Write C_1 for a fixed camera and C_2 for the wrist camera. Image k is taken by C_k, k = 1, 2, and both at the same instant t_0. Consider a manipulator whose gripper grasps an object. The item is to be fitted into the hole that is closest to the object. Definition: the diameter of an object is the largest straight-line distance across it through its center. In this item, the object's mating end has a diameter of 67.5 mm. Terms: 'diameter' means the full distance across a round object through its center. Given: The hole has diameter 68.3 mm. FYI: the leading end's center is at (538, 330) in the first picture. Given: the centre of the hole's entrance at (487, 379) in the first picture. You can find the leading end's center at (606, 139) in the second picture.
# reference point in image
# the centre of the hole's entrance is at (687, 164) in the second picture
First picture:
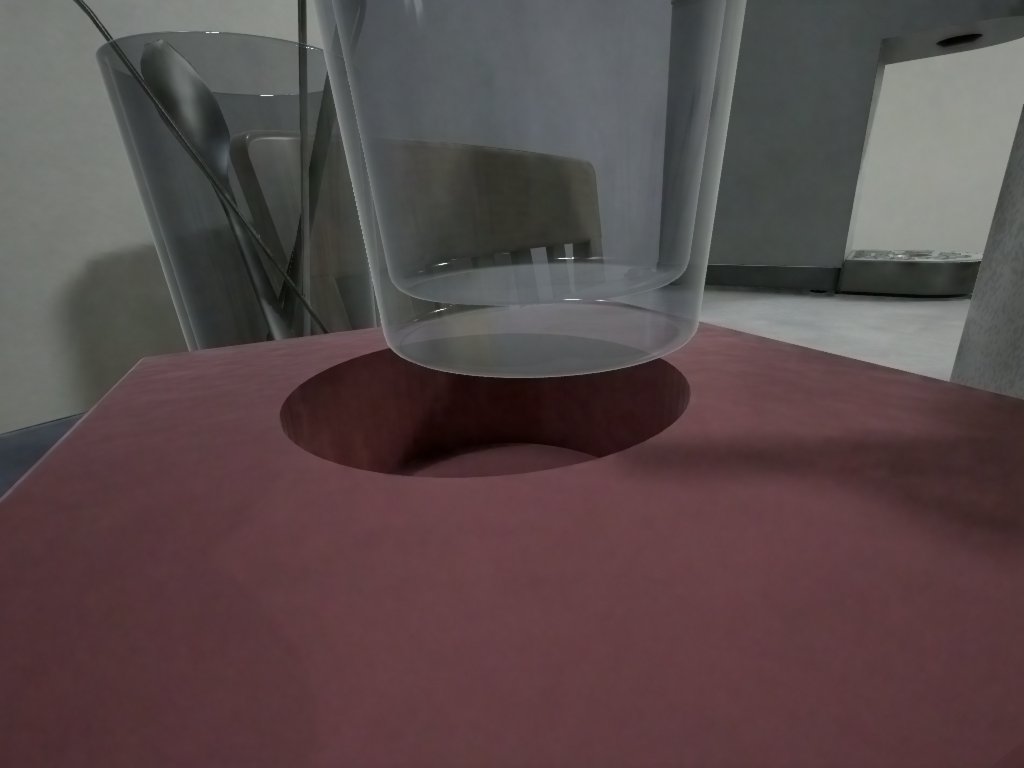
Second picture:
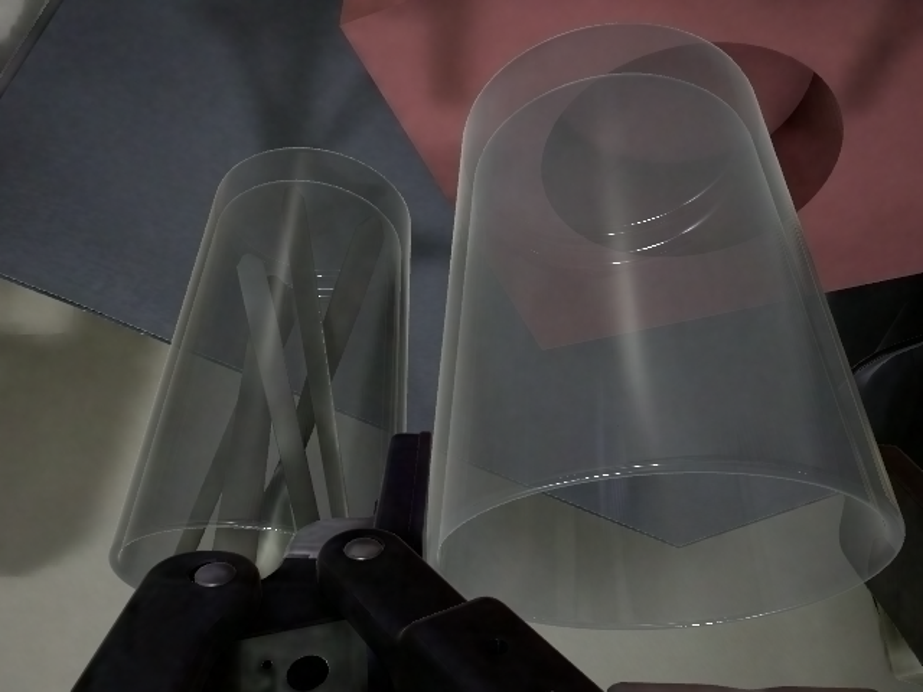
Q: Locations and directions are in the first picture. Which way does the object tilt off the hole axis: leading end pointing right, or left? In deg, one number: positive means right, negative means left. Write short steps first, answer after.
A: Leading end at (538, 330)
50 mm back along its center line: (529, 60)
If it were straight, that would be at (531, 61)
The difference has a component of 2.6 px left
At about 5.53 px/mm, that's 2.6 / 5.53 = 0.5 mm
Its rear end leans asin(0.5 / 50) = 1° that way, so its leading end points right
=> +1

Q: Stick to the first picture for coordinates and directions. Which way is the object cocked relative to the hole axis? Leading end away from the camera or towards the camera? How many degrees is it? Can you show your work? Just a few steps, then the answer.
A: Leading end at (538, 330)
50 mm back along its center line: (529, 60)
If it were straight, that would be at (531, 61)
The difference has a component of 1.3 px towards the camera
At about 1.58 px/mm, that's 1.3 / 1.58 = 0.8 mm
Its rear end leans asin(0.8 / 50) = 1° that way, so its leading end points away from the camera
=> Away, 1°

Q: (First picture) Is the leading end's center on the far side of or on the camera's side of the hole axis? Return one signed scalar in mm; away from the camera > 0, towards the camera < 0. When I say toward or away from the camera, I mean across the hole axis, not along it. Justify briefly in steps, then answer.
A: The first picture: leading end at (538, 330), hole at (487, 379)
The second picture: leading end at (606, 139), hole at (687, 164)
Let g be the gap along the axis, d the offset away from the first picture's camera, and s the offset to the right in the first picture
s ≈ 10.4 mm
In the first picture it looks 9.7 mm out along the axis: 0.95 g + 0.32 d - 0.02 s = 9.7
In the second picture it looks -16.3 mm across the axis (right is positive): -0.95 d + 0.32 s = -16.3
Solving: g = 3.5 mm, d = 20.7 mm
=> +20.7
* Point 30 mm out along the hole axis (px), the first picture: (476, 200)
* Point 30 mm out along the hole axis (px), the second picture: (703, 264)
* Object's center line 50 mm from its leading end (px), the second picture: (627, 324)
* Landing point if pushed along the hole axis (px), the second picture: (605, 128)
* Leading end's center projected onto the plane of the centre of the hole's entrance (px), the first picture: (539, 346)

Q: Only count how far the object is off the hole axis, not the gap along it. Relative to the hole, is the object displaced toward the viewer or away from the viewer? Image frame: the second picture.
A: Toward the viewer

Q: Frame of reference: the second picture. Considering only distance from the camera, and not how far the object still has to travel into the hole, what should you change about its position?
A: Move it farther from the camera

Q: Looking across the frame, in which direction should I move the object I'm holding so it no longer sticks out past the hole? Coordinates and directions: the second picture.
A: To the right.
